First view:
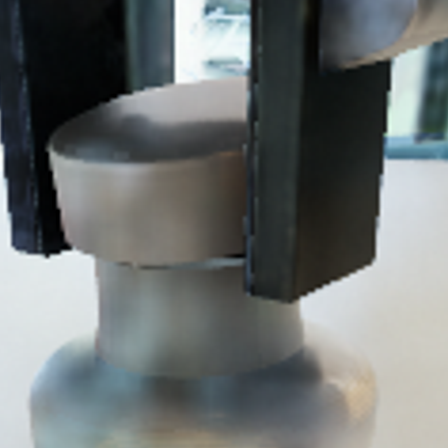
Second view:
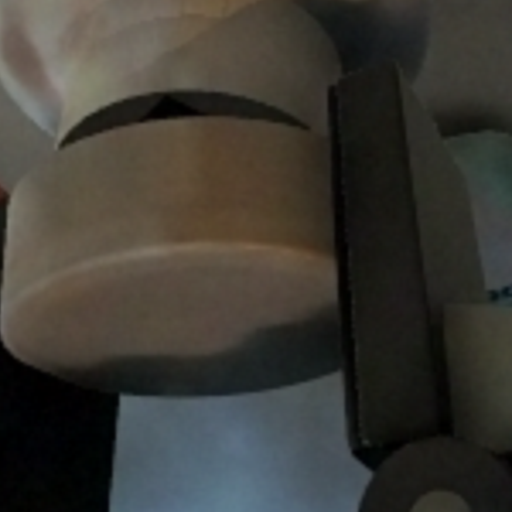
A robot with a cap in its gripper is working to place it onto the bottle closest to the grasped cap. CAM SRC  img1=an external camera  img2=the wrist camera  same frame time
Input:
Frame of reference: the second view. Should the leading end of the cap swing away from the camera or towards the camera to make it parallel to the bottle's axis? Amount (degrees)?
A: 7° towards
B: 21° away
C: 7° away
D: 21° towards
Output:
C
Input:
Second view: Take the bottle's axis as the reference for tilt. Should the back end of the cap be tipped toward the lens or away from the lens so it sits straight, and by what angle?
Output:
Toward the lens, 7°
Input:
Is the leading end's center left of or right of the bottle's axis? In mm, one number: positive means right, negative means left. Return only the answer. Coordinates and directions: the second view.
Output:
0.5
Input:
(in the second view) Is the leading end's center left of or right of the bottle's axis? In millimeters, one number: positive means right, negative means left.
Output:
0.5
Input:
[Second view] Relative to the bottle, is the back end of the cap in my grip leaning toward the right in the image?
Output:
Yes
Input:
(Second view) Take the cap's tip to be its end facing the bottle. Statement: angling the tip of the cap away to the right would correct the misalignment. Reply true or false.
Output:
true
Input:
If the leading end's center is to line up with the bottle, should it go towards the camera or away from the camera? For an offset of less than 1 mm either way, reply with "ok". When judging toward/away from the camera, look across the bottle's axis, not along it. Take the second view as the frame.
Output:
ok
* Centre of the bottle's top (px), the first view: (196, 239)
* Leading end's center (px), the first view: (197, 208)
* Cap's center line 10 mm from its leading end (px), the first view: (189, 136)
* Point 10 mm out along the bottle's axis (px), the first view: (195, 168)
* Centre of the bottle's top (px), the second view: (196, 185)
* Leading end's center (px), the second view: (198, 220)
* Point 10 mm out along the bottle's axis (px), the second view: (191, 265)
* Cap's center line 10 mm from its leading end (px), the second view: (202, 309)
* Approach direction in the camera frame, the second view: [0.03, -0.77, 0.63]
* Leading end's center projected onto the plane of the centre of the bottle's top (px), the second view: (200, 186)
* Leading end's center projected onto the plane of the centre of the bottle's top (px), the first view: (197, 240)
